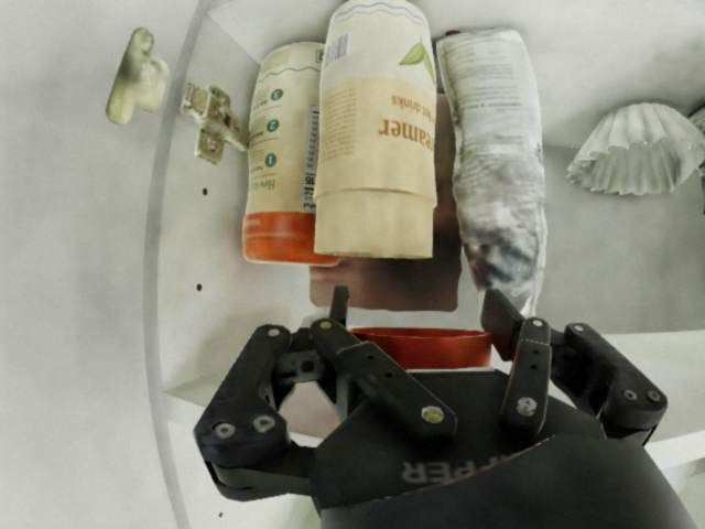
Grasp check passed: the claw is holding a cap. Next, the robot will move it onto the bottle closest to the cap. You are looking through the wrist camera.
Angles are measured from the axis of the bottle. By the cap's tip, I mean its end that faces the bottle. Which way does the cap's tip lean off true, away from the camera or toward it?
Away
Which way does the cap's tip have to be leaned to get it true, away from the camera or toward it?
Toward
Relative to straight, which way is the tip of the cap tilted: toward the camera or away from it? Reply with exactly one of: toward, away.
away
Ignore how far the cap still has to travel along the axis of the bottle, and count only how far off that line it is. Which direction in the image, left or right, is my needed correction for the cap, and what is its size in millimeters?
Left, 27 mm
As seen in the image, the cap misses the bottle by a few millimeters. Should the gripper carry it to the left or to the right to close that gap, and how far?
To the left, 27 mm
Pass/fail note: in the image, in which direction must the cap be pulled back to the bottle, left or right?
Left
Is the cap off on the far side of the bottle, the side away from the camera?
No
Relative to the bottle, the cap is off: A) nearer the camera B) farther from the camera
A
